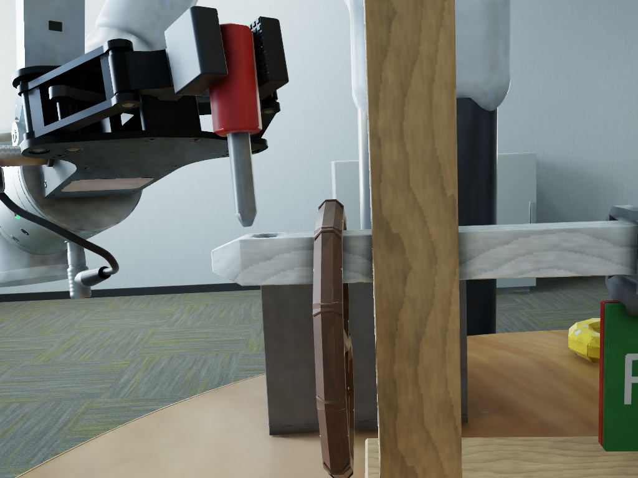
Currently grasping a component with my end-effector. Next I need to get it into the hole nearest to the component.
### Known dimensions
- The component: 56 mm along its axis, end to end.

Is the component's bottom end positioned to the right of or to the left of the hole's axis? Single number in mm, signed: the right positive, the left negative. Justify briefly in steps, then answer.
Lower end at (247, 226), hole at (268, 235)
Gap along the axis ≈ 2.5 mm
Pushed straight in, it lands at (248, 235)
Its miss has a component of 20.3 px to the left
Scale that way ≈ 3.54 px/mm
Offset = 20.3 / 3.54 = 5.7 mm
Answer: -5.7

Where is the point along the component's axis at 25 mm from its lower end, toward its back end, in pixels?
(238, 139)

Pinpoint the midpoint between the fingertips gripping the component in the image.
(240, 45)

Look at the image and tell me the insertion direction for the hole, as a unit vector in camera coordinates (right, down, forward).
[0.05, 0.99, 0.13]

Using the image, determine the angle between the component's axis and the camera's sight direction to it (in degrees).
90

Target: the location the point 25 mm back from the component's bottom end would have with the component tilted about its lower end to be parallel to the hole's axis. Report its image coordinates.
(242, 138)

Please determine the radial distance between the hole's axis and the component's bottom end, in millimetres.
6.5
